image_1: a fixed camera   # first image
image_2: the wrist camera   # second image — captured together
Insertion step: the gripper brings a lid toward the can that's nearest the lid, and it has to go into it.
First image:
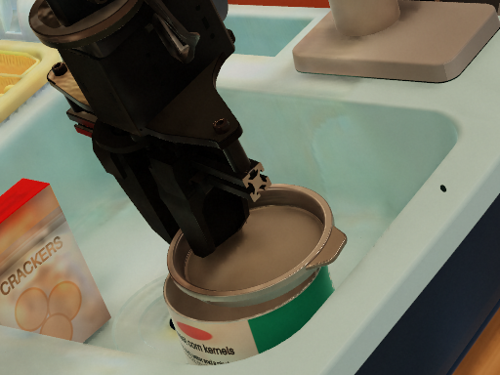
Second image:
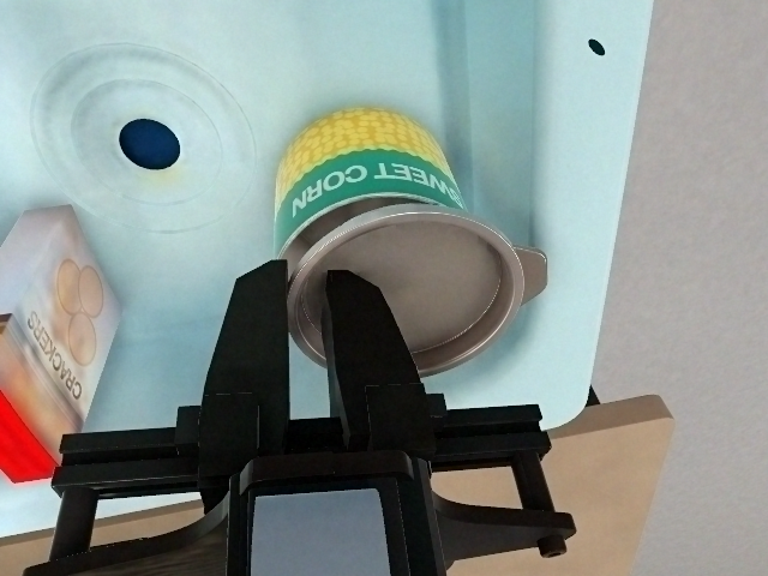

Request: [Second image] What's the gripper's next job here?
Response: Swing the lid's back end 4° nearer to the camera, pivoting on its leading end. Shift the lid 5.5 mm to the left and 3.2 mm further from the camera. Then push it straight in.
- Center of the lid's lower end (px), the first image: (255, 256)
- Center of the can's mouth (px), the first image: (242, 270)
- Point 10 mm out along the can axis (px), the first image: (235, 248)
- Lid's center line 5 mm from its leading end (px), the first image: (251, 245)
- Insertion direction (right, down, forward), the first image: [0.26, 0.82, 0.51]
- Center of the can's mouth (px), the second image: (381, 286)
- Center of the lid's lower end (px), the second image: (401, 285)
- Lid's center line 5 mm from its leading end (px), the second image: (404, 298)
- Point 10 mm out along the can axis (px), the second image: (385, 310)
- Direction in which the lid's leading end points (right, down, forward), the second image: [-0.13, -0.69, 0.71]
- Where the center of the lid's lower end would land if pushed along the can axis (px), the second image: (399, 274)
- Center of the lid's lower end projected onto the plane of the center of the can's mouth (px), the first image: (259, 267)
